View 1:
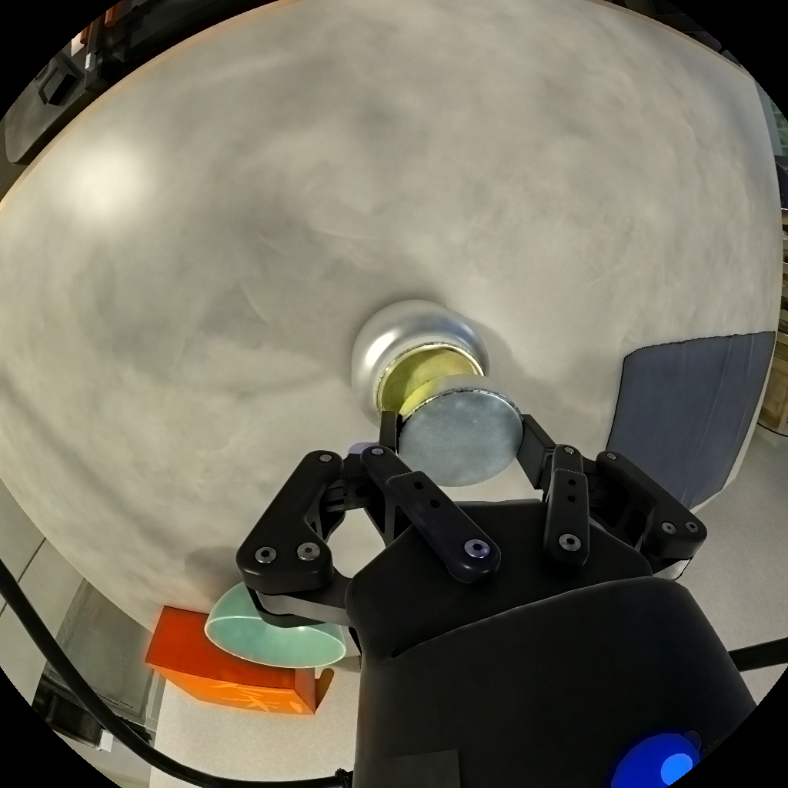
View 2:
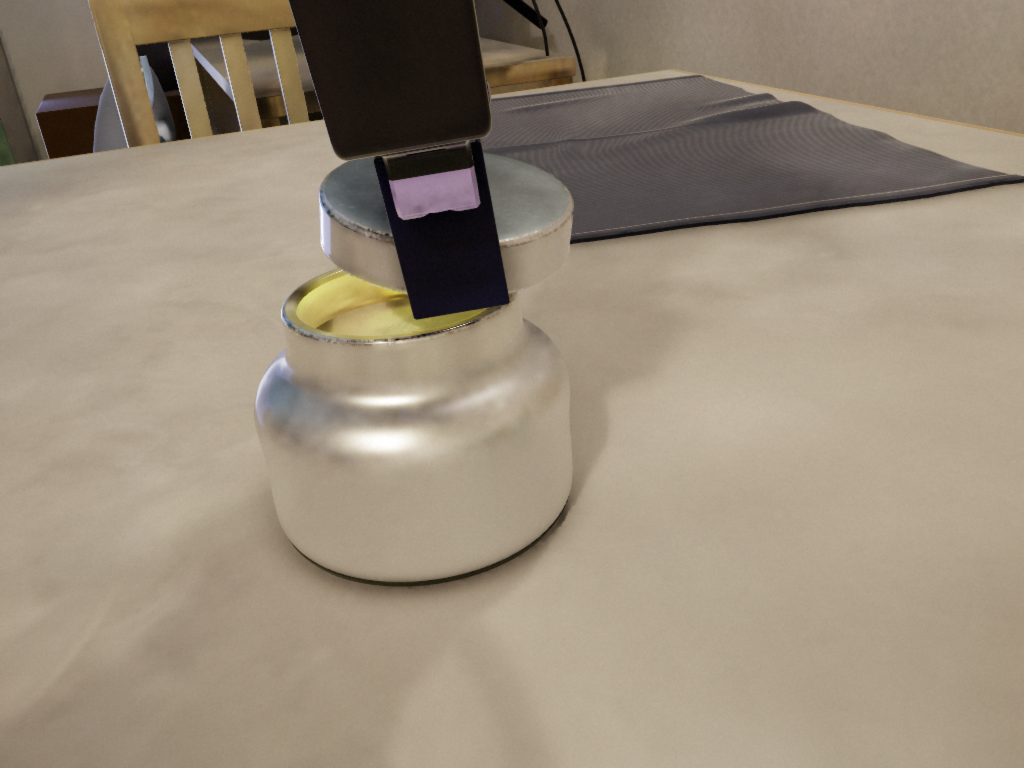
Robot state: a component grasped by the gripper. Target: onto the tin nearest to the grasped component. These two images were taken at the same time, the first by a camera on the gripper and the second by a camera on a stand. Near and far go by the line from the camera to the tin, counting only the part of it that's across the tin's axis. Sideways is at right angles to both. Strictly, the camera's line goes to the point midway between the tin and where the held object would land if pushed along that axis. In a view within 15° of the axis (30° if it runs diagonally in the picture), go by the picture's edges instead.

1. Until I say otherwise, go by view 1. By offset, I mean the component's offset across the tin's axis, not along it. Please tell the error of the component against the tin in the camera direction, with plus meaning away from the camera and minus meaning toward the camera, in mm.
+17 mm
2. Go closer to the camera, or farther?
Closer.
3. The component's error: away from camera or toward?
Away from the camera.
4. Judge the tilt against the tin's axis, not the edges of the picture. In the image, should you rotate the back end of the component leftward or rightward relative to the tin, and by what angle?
Rightward, 10.7°
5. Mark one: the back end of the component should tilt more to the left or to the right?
right
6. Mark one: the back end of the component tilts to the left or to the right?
left
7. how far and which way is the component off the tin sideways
4 mm right
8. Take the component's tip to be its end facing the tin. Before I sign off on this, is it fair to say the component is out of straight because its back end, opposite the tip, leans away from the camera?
Yes
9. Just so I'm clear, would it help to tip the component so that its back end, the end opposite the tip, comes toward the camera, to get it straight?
Yes
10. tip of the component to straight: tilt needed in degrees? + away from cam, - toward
+2.7°
